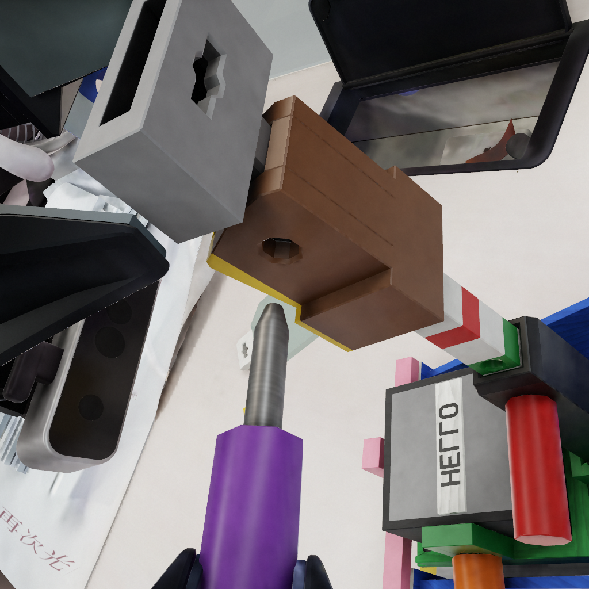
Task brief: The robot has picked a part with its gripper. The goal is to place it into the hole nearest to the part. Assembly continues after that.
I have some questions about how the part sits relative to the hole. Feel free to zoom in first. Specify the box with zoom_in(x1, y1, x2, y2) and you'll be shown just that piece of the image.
zoom_in(180, 180, 440, 440)
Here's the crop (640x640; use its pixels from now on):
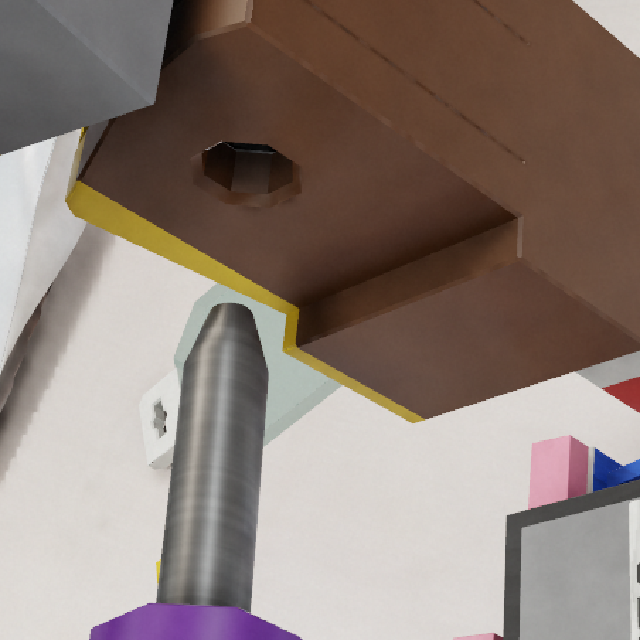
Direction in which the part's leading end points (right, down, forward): [0.06, -0.79, 0.60]
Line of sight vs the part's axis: 54°
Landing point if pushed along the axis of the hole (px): [242, 232]
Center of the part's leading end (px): [231, 313]
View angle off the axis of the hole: 56°
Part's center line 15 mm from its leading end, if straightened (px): [209, 477]
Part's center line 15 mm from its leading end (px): [216, 468]
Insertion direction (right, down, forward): [0.10, -0.86, 0.51]
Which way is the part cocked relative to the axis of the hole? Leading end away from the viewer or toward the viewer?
Away
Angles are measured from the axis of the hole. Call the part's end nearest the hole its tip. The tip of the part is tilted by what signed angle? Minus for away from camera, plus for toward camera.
-7°
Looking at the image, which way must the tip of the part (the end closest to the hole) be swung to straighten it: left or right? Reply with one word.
right
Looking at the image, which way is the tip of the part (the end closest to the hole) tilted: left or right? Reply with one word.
left
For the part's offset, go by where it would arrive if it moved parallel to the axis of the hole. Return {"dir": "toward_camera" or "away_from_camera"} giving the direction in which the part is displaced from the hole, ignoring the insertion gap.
{"dir": "away_from_camera"}
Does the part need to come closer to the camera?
Yes.
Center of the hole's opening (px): [246, 174]
